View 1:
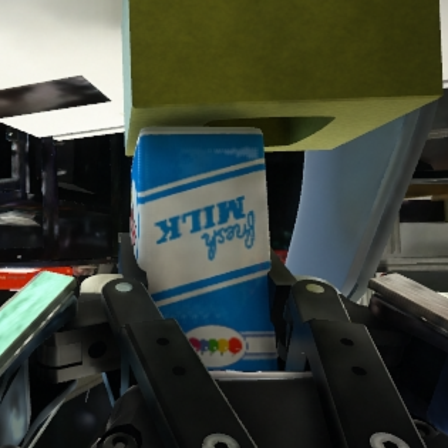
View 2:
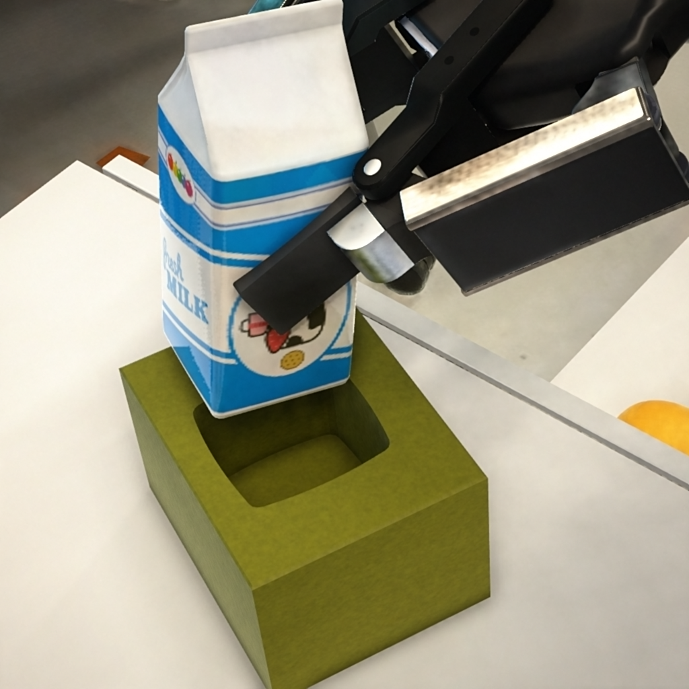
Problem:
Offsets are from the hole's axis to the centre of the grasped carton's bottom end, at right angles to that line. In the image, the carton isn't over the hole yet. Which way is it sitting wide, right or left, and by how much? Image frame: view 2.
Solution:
Left, 6 mm

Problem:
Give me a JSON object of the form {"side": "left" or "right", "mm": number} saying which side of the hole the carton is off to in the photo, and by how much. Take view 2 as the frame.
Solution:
{"side": "left", "mm": 6}

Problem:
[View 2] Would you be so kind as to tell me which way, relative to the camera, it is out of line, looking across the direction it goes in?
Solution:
Away from the camera

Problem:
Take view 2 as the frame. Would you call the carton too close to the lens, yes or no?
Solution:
No

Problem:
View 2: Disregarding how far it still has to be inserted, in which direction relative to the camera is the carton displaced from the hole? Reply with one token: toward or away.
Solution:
away

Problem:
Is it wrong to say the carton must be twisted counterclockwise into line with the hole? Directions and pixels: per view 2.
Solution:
No

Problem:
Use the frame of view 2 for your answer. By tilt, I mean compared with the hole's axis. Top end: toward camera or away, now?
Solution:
away

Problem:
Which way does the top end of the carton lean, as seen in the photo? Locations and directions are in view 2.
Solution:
Right

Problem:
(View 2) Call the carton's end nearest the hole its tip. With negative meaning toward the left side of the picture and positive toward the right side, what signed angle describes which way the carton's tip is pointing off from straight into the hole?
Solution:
-8°
